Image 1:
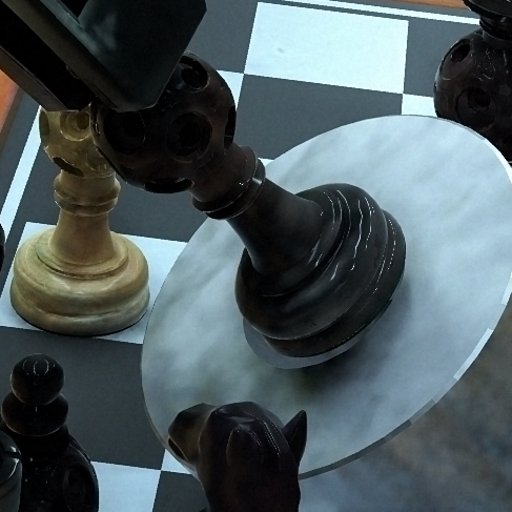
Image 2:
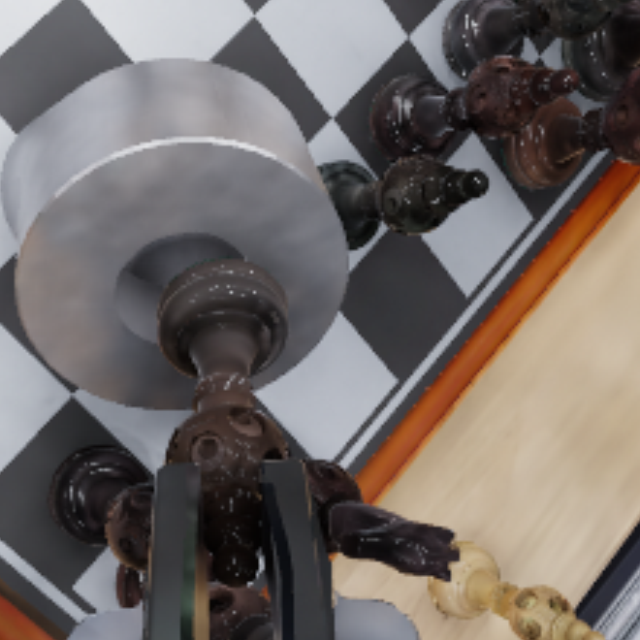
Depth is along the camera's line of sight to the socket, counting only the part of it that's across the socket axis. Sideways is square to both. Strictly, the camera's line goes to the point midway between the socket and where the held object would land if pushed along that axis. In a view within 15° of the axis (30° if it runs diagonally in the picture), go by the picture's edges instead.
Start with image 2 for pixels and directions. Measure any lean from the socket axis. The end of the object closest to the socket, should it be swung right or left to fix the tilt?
It should be swung left.
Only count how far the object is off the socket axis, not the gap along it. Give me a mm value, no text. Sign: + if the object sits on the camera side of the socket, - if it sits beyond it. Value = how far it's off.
-2.7
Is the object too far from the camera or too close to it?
Too far from the camera, by 2.7 mm.
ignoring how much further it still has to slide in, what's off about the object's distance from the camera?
it's too far
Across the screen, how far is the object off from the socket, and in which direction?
7.3 mm to the right
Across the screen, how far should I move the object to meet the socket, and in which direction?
7.3 mm to the left
